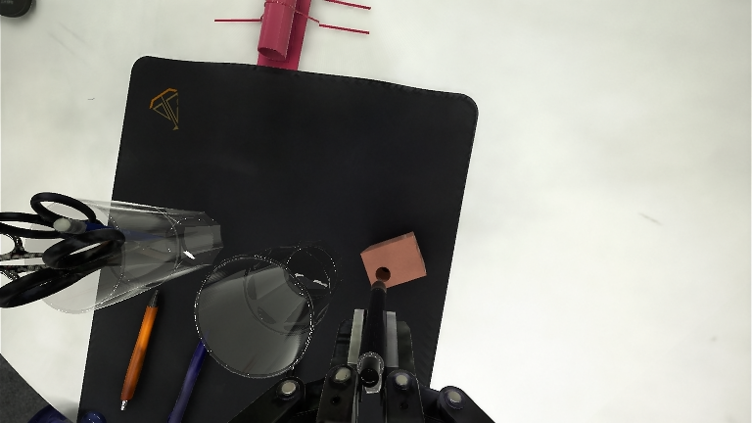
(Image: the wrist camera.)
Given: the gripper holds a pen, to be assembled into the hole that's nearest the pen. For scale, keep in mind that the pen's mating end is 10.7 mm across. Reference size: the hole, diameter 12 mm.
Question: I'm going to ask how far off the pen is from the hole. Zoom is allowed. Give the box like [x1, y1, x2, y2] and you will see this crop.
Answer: [320, 210, 420, 310]
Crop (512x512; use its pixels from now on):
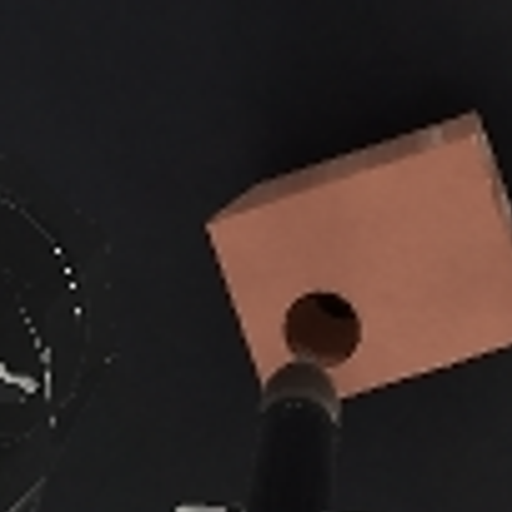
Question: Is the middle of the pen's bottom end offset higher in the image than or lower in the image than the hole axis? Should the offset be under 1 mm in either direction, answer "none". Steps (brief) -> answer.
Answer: Leading end at (303,365), hole at (321,329)
Gap along the axis ≈ 6.9 mm
Pushed straight in, it lands at (309,355)
Its miss has a component of 26.4 px toward the bottom of the picture
Scale that way ≈ 6.43 px/mm
Offset = 26.4 / 6.43 = 4.1 mm
So: Lower
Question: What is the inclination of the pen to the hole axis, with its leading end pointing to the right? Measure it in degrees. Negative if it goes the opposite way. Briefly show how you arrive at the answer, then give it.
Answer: Leading end at (303,365)
50 mm back along its center line: (292,468)
If it were straight, that would be at (254,460)
The difference has a component of 38.2 px to the right
At about 8.39 px/mm, that's 38.2 / 8.39 = 4.6 mm
Its back end leans asin(4.6 / 50) = 5° that way, so its leading end points to the left
So: -5
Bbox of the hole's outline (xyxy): [283, 291, 360, 368]
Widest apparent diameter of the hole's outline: 78 px
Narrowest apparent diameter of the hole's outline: 76 px
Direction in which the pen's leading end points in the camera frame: [0.04, -0.02, 1.00]
